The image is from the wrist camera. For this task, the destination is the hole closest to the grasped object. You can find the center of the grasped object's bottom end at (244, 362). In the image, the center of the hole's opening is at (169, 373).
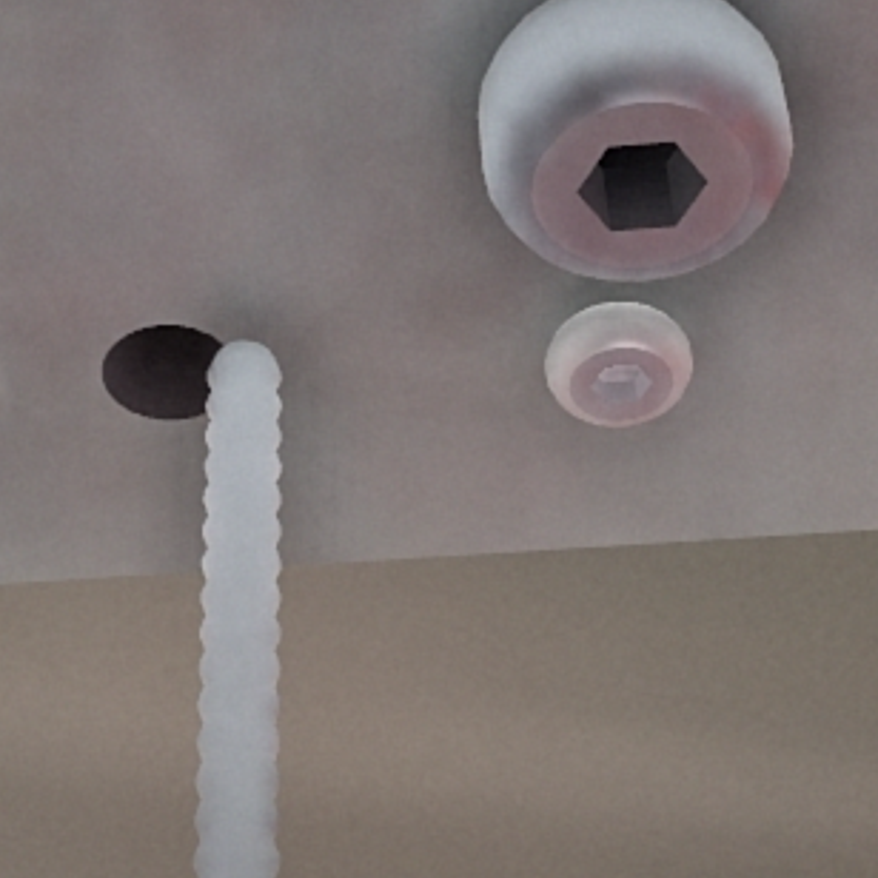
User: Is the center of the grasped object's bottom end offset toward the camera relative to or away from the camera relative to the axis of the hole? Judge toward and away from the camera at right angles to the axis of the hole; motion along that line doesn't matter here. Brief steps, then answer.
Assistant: Leading end at (244, 362), hole at (169, 373)
Gap along the axis ≈ 1.6 mm
Pushed straight in, it lands at (244, 336)
Its miss has a component of 37.4 px toward the camera
Scale that way ≈ 15.66 px/mm
Offset = 37.4 / 15.66 = 2.4 mm
Answer: Toward
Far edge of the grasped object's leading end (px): (243, 389)
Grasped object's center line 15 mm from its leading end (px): (240, 619)
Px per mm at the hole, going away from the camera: 15.5
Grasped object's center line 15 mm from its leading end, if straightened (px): (243, 624)
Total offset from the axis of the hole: 4.1 mm
